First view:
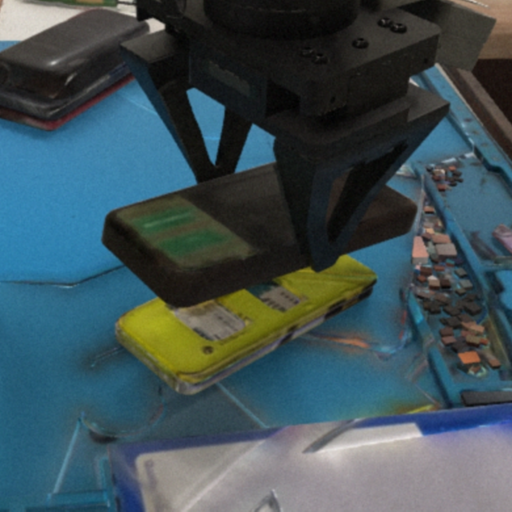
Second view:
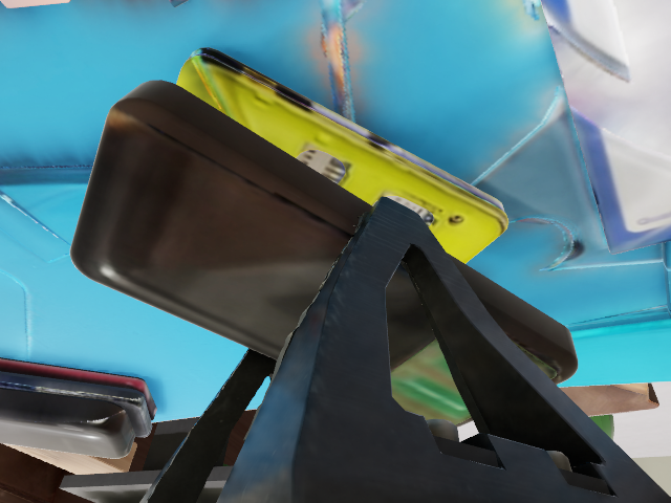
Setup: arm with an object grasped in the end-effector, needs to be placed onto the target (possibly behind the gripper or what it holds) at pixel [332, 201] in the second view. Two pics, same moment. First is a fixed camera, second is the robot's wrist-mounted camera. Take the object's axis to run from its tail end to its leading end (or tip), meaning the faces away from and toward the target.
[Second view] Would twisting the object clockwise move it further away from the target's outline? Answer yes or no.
Yes
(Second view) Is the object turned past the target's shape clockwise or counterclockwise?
clockwise
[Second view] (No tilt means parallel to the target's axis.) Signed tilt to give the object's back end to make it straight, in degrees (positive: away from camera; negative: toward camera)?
+3.9°
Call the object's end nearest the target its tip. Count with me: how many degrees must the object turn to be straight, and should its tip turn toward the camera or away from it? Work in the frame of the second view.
3.9 degrees, toward the camera.
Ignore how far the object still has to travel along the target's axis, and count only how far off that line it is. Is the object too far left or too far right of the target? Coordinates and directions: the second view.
right
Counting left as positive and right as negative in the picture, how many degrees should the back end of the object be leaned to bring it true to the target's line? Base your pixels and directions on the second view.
-4.4°
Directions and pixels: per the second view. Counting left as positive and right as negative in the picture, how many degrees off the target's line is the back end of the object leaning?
4.4°
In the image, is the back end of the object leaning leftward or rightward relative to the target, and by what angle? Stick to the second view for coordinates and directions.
Leftward, 4.4°
